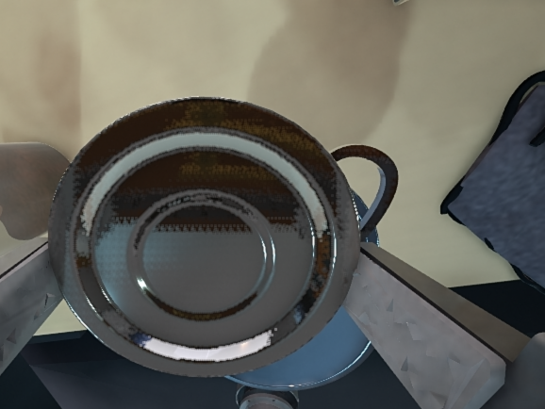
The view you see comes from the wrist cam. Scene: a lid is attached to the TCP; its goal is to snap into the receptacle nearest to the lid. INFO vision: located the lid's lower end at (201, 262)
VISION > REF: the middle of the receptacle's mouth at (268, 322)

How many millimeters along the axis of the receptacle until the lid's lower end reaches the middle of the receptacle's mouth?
14.5 mm
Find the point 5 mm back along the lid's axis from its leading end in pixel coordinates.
(201, 271)
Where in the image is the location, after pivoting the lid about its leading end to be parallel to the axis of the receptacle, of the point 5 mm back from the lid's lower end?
(197, 270)
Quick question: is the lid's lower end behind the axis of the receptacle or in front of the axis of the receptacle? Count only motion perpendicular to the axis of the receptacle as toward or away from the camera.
in front
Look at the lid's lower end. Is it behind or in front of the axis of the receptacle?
in front
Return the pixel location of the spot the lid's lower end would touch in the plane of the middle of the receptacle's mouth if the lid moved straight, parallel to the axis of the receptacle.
(211, 242)
